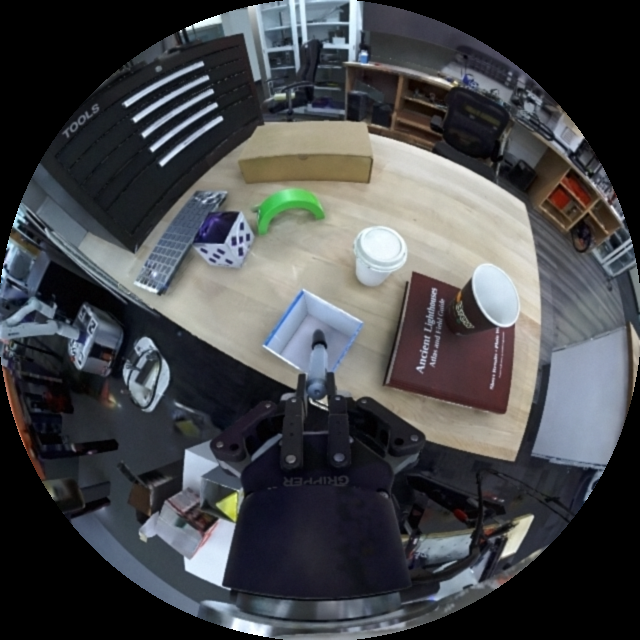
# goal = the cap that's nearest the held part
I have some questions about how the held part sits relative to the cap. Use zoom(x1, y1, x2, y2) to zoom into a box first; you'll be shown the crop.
zoom(260, 310, 360, 410)
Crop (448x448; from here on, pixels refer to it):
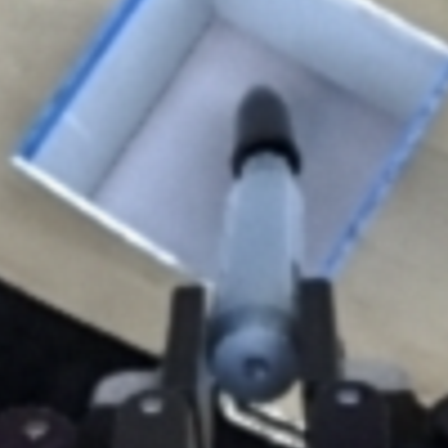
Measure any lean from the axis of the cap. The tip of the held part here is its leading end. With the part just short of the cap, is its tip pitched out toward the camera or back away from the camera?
Back away from the camera
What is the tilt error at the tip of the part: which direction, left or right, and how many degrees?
Right, 3°
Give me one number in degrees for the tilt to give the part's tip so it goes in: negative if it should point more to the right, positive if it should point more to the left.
+3°
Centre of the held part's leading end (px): (266, 177)
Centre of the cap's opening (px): (266, 164)
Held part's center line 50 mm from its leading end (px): (262, 239)
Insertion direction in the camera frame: [-0.03, -0.35, 0.94]
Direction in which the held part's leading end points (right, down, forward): [0.02, -0.19, 0.98]
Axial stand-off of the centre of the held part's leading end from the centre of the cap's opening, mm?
Unclear from this far: about 0 to 16 mm. A closer look would settle it.
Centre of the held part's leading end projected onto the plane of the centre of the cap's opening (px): (265, 164)
